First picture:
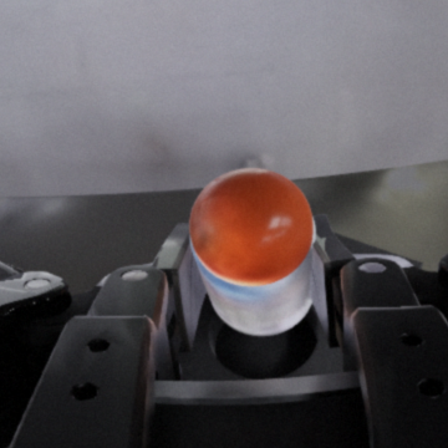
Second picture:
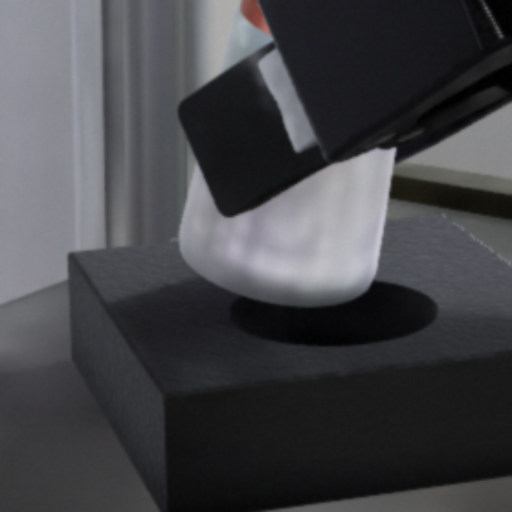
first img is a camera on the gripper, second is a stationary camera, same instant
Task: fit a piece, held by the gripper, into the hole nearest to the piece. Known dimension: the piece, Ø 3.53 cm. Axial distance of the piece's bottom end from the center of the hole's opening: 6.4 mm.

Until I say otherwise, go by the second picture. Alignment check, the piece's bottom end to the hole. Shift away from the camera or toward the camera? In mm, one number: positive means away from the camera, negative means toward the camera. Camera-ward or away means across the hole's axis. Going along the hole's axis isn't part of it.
-8.8

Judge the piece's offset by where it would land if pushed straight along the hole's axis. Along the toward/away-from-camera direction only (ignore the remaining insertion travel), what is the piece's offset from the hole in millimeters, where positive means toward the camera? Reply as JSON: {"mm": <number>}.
{"mm": -8.8}

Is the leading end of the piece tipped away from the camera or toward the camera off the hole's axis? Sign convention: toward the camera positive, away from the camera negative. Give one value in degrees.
-8.9

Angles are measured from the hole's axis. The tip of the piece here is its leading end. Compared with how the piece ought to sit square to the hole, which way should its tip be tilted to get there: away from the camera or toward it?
Toward it

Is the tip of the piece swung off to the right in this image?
No.
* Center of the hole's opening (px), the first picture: (263, 329)
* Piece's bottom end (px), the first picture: (261, 287)
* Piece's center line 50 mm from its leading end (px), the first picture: (250, 219)
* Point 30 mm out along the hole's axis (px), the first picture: (254, 281)
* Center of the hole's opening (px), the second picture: (333, 310)
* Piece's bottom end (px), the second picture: (275, 260)
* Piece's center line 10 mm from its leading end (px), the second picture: (286, 209)
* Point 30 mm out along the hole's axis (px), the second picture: (330, 141)
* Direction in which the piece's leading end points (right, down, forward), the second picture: [-0.19, 0.93, 0.33]
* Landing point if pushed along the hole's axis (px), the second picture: (276, 295)
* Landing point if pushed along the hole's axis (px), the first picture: (263, 297)
